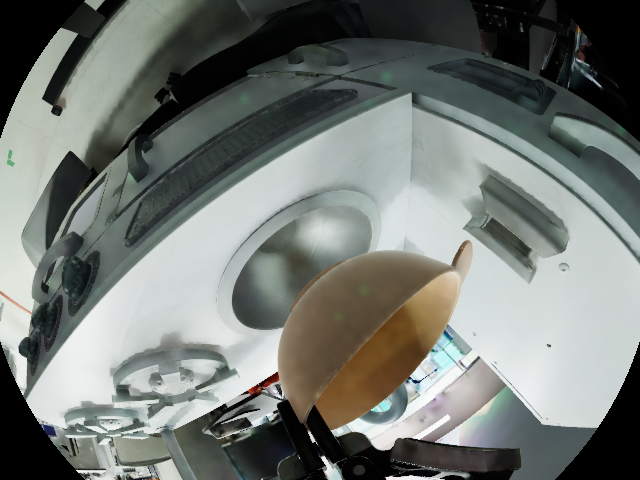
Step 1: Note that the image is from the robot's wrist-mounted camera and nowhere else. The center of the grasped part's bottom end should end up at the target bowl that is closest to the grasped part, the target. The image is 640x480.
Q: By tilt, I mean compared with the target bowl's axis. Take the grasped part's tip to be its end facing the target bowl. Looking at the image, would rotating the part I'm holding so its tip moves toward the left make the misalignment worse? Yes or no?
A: Yes
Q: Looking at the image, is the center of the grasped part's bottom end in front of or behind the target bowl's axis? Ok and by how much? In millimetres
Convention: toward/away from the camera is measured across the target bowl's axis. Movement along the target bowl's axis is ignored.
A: In front, 27.4 mm
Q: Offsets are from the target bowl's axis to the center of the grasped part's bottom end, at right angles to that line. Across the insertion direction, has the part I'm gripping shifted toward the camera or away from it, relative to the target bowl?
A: It has shifted toward the camera.
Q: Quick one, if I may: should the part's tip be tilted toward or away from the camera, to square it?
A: Toward
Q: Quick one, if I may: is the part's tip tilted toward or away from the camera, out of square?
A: Away
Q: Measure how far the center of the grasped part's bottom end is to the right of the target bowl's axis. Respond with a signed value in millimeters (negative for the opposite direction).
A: 0.0
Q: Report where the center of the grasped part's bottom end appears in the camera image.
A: x=334, y=308
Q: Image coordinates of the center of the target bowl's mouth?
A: x=310, y=278
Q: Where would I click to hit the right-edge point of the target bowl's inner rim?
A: x=372, y=228
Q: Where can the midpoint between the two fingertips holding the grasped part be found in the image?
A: x=294, y=404
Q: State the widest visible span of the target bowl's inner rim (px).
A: 166 px
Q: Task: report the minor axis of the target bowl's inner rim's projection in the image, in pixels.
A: 87 px
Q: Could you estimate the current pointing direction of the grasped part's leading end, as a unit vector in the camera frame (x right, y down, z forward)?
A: [-0.55, -0.39, 0.74]
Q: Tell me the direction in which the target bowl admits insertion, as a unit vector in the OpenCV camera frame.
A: [-0.56, -0.59, 0.58]
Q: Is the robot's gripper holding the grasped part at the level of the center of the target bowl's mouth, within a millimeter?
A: No
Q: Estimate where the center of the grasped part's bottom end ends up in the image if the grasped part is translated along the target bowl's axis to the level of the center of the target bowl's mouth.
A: x=299, y=264
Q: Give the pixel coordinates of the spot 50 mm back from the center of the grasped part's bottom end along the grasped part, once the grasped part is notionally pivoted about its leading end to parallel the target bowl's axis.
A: x=383, y=365
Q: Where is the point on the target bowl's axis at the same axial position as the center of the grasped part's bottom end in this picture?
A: x=342, y=317
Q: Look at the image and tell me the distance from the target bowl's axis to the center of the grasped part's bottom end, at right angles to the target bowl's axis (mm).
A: 27.4 mm
